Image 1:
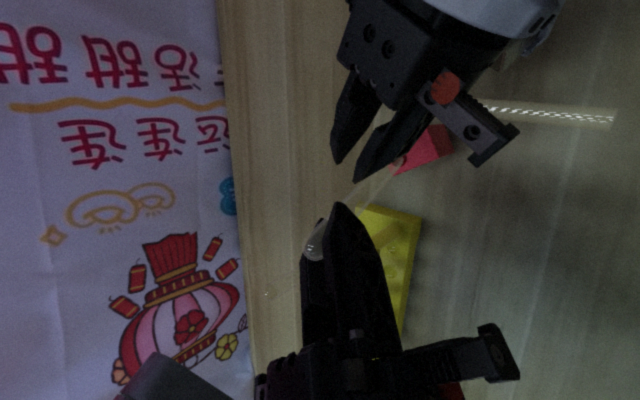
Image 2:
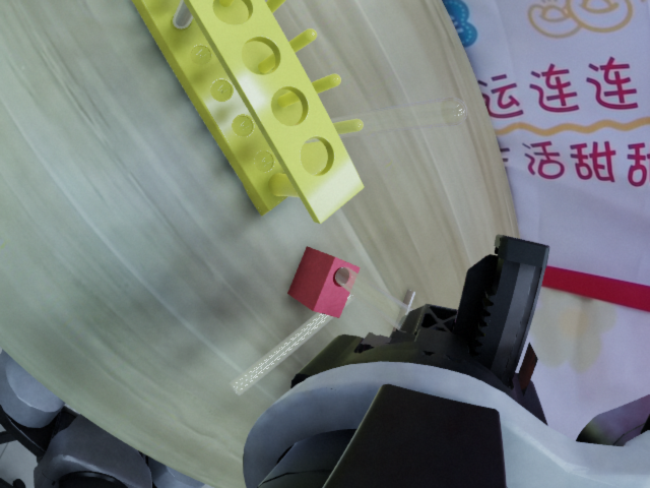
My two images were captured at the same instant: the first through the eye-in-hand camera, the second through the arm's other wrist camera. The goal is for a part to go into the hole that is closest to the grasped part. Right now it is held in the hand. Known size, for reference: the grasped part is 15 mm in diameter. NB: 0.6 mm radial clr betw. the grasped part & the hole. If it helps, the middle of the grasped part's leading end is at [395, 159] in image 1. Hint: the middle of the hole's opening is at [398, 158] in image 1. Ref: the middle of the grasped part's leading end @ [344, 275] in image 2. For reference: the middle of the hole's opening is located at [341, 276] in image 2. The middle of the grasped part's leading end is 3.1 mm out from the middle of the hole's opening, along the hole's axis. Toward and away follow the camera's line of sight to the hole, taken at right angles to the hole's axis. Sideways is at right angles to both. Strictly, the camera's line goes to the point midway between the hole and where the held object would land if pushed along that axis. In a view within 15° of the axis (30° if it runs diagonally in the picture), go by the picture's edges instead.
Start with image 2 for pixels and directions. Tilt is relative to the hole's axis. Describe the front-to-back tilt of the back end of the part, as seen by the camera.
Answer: Leaning toward the camera
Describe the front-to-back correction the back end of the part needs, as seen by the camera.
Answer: Leaning away from the camera
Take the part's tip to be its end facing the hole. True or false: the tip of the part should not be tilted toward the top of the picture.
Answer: True
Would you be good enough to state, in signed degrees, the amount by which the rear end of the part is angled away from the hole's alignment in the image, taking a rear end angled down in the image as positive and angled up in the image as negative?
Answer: +5°
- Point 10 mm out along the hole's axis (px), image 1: [393, 159]
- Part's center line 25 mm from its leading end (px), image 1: [386, 168]
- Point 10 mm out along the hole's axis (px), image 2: [348, 280]
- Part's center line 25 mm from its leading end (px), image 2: [356, 284]
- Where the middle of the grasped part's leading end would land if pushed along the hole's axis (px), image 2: [341, 274]
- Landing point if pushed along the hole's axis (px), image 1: [396, 159]
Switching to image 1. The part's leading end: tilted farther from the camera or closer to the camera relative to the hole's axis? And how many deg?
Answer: 7° farther
